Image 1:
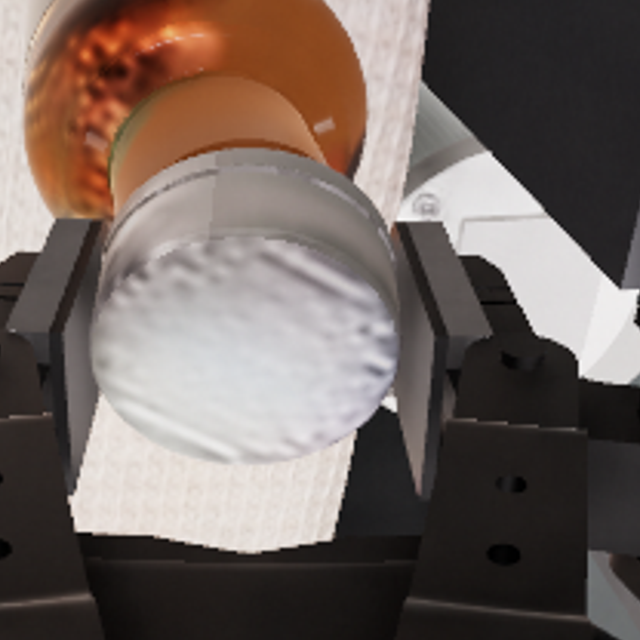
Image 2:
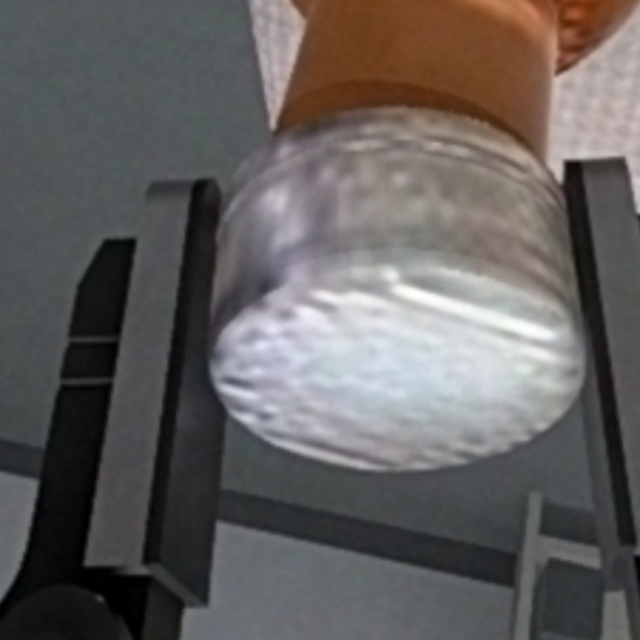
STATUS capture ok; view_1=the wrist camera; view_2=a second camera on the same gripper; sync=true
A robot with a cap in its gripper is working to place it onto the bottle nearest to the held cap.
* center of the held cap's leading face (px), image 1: (249, 272)
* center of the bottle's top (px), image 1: (238, 246)
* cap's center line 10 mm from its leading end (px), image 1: (249, 318)
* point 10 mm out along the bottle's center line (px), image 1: (252, 281)
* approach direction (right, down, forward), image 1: [-0.19, -0.33, 0.93]
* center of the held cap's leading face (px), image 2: (394, 223)
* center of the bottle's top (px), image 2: (407, 165)
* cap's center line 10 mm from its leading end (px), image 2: (393, 302)
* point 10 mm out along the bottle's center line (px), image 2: (390, 241)
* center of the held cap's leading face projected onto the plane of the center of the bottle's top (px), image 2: (407, 166)
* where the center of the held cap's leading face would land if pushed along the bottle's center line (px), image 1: (238, 246)
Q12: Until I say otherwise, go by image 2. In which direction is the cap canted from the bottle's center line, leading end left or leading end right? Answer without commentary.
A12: left
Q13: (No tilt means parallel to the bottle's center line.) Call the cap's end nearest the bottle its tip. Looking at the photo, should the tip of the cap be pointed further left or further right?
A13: It should be pointed further right.
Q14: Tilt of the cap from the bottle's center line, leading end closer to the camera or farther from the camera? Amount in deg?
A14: 8 degrees farther
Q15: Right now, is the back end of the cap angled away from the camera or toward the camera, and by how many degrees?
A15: Toward the camera, 8 degrees
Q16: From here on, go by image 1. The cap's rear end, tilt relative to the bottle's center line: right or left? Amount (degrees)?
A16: 13 degrees left
